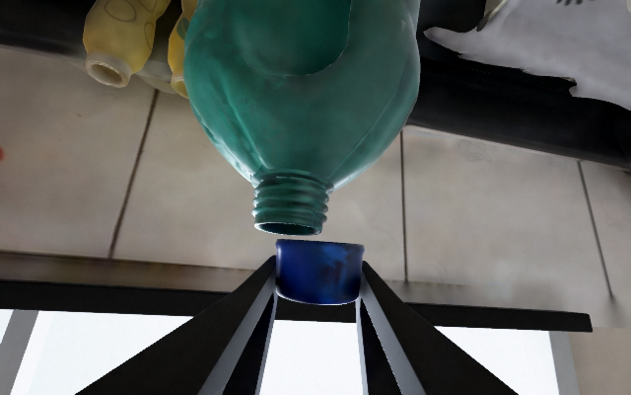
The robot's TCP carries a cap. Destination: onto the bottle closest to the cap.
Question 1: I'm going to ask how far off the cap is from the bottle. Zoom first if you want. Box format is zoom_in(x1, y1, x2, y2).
zoom_in(230, 130, 440, 340)
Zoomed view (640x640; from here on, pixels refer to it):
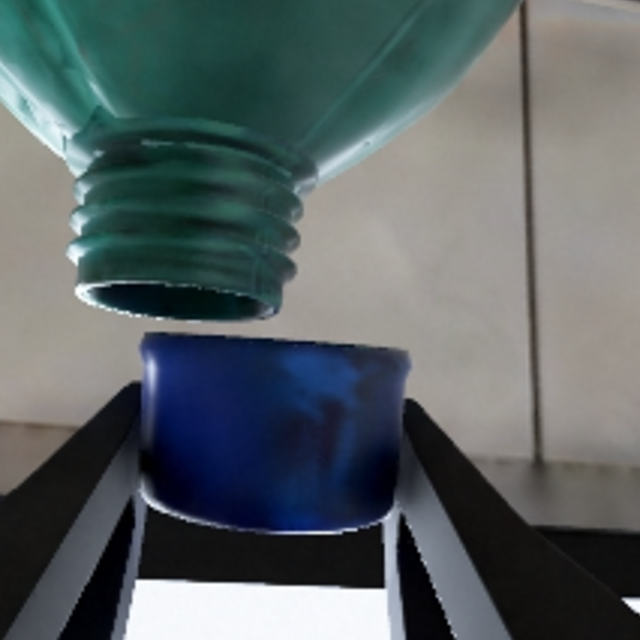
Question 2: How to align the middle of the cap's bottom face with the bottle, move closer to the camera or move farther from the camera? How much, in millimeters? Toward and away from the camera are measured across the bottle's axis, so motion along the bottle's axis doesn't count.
Farther, 1 mm
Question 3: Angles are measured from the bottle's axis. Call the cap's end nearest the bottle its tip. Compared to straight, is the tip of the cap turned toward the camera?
Yes
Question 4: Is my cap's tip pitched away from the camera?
No.
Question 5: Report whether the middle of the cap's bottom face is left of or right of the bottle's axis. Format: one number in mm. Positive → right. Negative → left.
13
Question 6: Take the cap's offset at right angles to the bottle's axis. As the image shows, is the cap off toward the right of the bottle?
Yes
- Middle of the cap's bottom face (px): (276, 340)
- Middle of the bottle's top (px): (179, 304)
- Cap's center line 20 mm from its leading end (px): (265, 501)
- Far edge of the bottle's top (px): (182, 321)
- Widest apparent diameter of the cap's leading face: 272 px
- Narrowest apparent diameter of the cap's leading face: 6 px
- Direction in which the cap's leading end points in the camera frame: [0.07, -0.99, 0.14]
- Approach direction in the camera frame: [0.07, -0.95, 0.30]
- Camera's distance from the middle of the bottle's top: 11.1 cm
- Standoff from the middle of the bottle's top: 4 mm
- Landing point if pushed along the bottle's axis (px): (278, 310)
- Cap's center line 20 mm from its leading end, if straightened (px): (265, 505)
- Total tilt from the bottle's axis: 9 degrees
